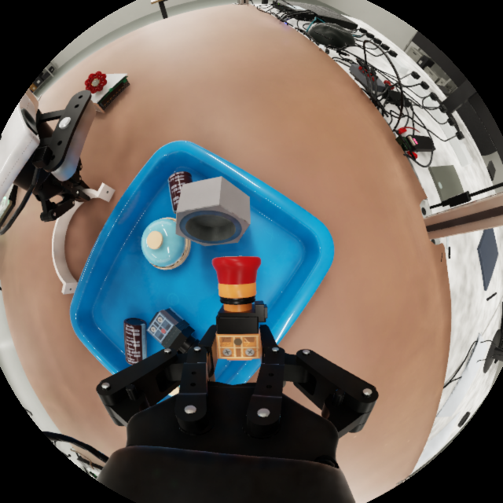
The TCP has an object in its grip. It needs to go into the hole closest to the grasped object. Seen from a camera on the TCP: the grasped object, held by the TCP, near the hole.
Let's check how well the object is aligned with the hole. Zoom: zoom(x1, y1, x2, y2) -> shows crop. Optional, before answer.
zoom(130, 200, 360, 430)
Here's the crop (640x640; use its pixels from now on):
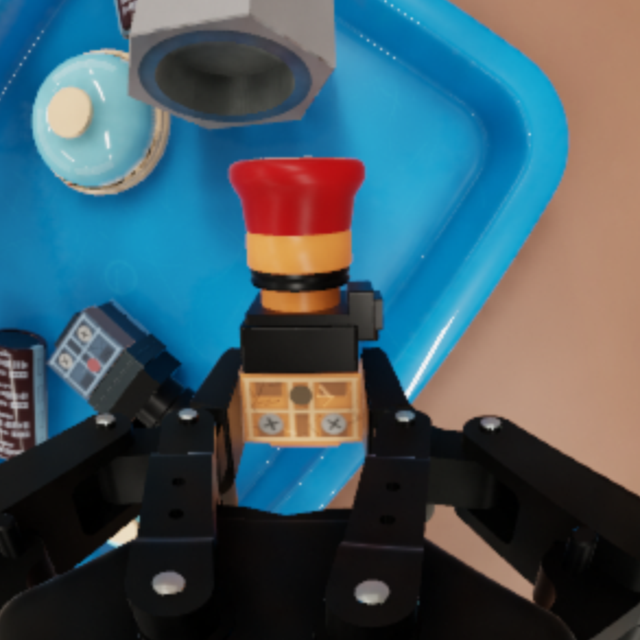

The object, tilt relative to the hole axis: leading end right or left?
left

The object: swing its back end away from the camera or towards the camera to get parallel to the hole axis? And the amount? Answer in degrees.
towards, 22°

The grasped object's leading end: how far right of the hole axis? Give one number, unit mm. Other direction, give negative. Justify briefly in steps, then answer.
Leading end at (296, 157), hole at (224, 82)
Gap along the axis ≈ 25.0 mm
Pushed straight in, it lands at (297, 81)
Its miss has a component of 72.6 px right
Scale that way ≈ 3.3 px/mm
Offset = 72.6 / 3.3 = 22.0 mm
Answer: +22.0

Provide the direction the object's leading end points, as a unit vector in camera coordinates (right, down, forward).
[-0.02, -1.00, 0.05]

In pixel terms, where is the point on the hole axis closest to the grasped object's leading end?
(218, 158)

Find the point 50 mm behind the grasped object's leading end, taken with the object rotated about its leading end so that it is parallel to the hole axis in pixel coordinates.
(298, 339)
